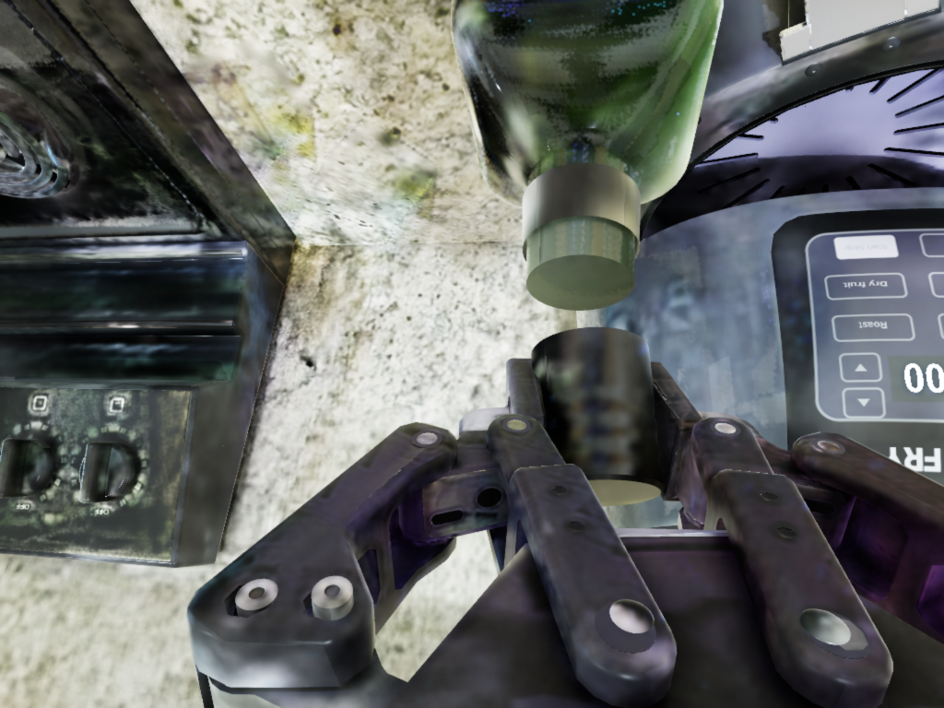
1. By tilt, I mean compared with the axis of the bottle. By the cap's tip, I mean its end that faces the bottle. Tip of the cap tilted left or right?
Left
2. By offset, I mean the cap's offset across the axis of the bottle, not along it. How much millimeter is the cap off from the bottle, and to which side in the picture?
2.5 mm to the right
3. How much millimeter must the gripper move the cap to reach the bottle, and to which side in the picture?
2.5 mm to the left
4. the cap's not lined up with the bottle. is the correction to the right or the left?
to the left
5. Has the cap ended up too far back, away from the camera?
Yes
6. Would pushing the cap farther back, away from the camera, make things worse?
Yes
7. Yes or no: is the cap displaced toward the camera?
No
